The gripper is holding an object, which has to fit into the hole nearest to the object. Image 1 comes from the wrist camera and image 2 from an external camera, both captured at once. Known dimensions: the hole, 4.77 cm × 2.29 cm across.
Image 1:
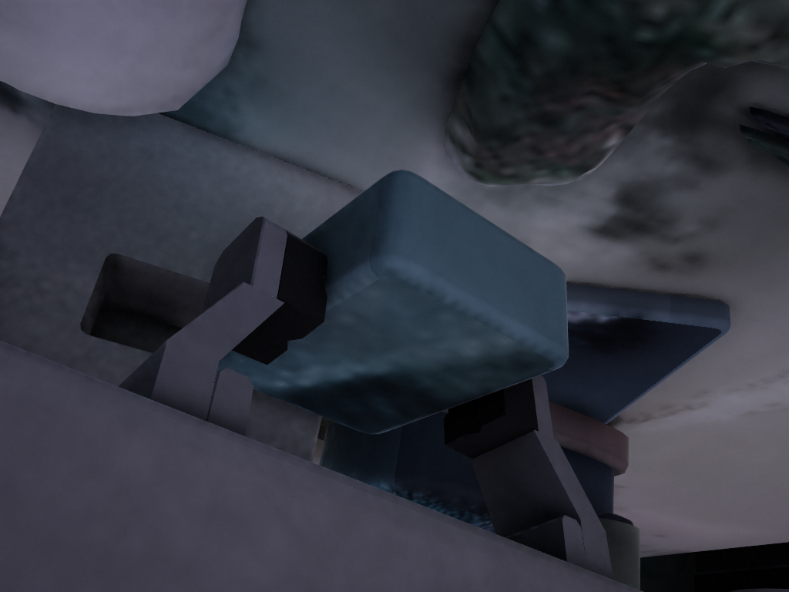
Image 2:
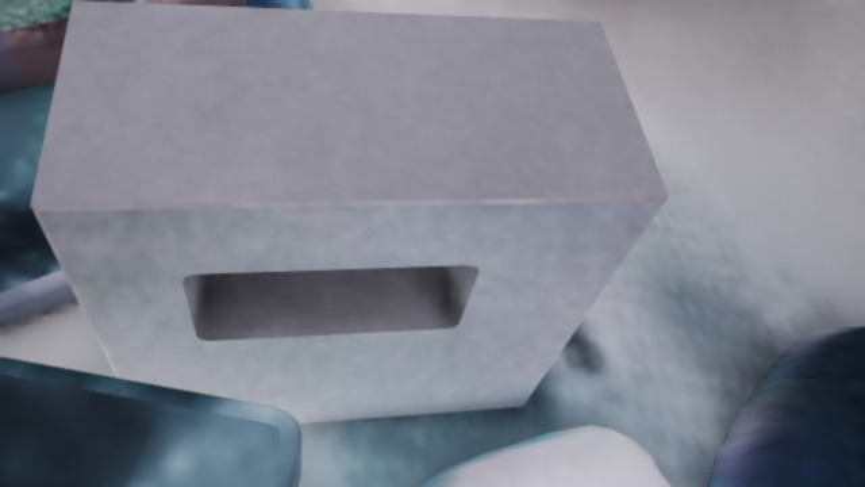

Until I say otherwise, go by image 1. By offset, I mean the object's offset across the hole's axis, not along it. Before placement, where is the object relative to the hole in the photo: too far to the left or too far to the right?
It's too far to the right.
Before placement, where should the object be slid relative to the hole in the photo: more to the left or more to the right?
It should be slid more to the left.
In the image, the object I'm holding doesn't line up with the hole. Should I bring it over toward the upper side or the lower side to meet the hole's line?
upper
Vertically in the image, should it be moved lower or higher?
Higher
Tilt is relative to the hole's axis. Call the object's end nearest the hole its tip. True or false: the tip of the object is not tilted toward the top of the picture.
True
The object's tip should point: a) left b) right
b
